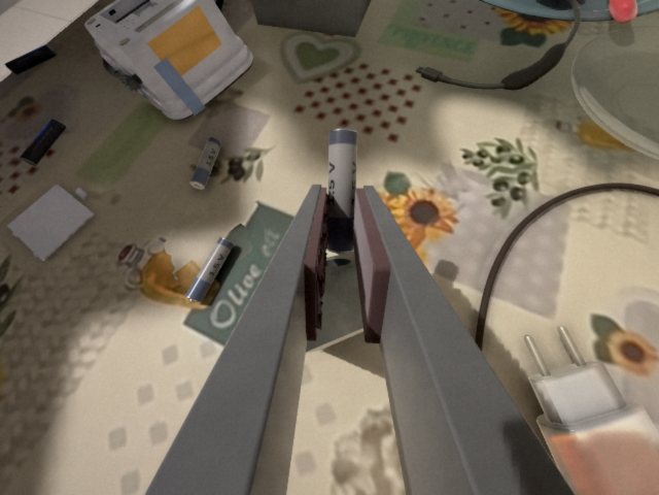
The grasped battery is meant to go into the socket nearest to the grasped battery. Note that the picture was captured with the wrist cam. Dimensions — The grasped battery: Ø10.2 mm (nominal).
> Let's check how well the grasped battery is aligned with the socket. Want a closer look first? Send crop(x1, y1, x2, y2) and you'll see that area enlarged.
crop(290, 140, 420, 270)
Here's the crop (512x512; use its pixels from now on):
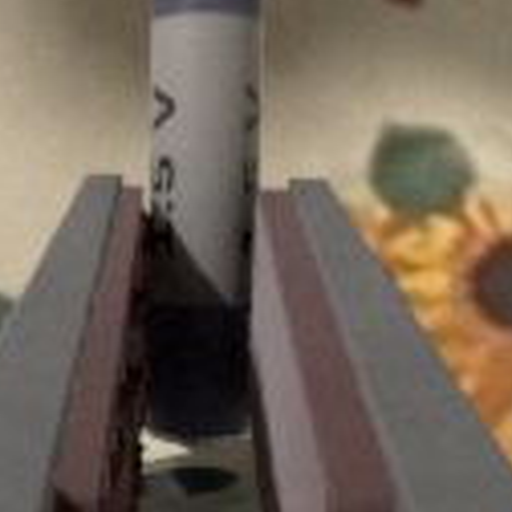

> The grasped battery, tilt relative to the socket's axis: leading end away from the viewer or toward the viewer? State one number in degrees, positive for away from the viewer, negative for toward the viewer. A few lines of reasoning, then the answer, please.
If it were straight, the grasped battery would be seen about 77° from end-on
It's seen about 78° from end-on
Its tail end leans 78 - 77 = 1° away from the viewer, so its leading end points toward the viewer
Answer: -1

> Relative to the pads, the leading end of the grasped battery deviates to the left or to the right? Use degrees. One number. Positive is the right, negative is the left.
1

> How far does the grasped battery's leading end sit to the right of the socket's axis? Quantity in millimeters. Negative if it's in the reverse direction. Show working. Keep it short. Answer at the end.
Leading end at [198, 447], socket at [180, 481]
Gap along the axis ≈ 3.4 mm
Pushed straight in, it lands at [201, 480]
Its miss has a component of 20.5 px to the right
Scale that way ≈ 10.15 px/mm
Offset = 20.5 / 10.15 = 2.0 mm
Answer: 2.0
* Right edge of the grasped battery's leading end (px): [251, 447]
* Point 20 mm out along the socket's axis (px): [164, 277]
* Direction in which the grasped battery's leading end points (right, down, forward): [-0.01, 0.98, 0.19]
